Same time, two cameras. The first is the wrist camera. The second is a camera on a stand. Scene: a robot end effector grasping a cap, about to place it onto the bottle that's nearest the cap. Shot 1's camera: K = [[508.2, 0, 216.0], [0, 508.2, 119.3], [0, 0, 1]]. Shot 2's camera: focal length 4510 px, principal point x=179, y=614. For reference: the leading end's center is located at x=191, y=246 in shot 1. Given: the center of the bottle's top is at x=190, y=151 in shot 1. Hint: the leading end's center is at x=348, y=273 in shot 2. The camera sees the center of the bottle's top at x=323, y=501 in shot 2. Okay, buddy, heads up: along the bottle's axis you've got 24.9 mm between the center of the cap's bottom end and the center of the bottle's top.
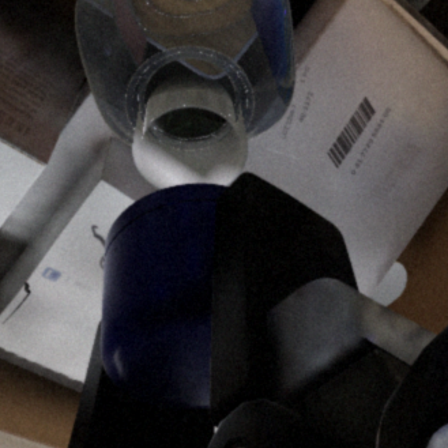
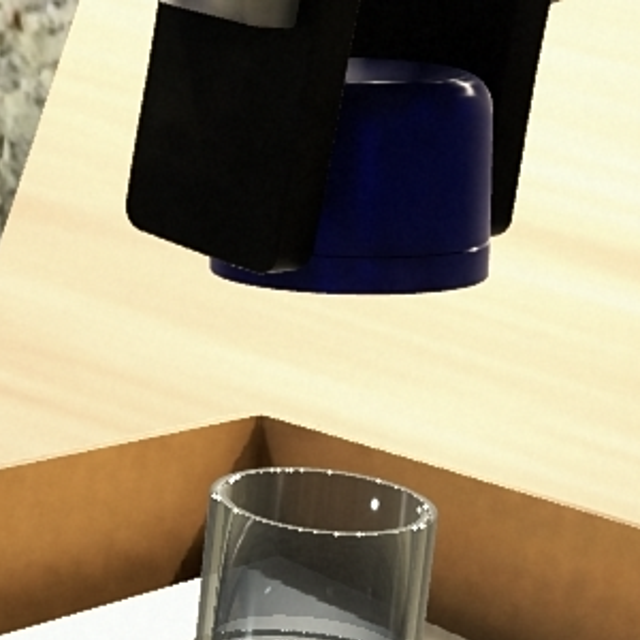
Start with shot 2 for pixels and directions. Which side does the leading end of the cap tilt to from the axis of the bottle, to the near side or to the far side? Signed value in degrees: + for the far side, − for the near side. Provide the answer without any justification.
-5
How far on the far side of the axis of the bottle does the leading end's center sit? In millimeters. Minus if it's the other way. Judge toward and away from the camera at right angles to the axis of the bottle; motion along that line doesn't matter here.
4.0
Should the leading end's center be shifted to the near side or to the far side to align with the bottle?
Near side
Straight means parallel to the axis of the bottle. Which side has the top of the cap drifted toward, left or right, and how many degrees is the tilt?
Left, 5°
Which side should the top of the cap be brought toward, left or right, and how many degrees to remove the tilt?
Right, 5°
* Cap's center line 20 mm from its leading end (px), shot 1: x=204, y=350
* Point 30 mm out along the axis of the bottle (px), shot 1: x=191, y=250
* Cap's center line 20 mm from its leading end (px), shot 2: x=354, y=90
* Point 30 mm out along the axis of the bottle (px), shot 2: x=353, y=237
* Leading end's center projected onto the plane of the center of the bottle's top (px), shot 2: x=324, y=491
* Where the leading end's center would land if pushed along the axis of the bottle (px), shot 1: x=191, y=166
